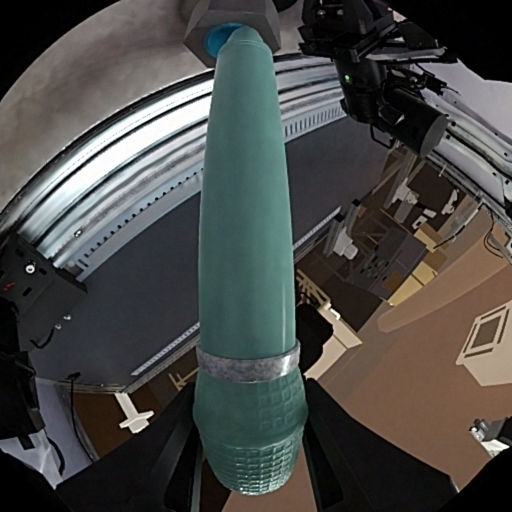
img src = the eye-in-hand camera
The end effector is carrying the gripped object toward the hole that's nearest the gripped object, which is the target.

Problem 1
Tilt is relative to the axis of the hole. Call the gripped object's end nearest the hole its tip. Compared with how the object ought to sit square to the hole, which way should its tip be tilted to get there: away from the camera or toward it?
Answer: Toward it

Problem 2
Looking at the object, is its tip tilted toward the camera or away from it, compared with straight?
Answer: away

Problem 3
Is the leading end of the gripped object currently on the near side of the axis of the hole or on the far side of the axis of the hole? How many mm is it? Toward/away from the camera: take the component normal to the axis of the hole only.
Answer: near side, 9.1 mm

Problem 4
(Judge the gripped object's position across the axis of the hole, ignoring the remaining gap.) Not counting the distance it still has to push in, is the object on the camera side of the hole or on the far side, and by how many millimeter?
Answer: On the camera side, 9.1 mm.

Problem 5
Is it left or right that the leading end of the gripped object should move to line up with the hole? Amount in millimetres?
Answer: left, 7.8 mm

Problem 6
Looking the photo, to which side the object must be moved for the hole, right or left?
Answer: Left
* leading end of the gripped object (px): (245, 36)
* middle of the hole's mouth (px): (232, 43)
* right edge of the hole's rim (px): (256, 44)
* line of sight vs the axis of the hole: 40°
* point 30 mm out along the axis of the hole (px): (229, 72)
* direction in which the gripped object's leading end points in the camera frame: [-0.02, -1.00, 0.08]
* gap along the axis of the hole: 3.0 mm
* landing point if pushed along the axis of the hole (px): (245, 34)
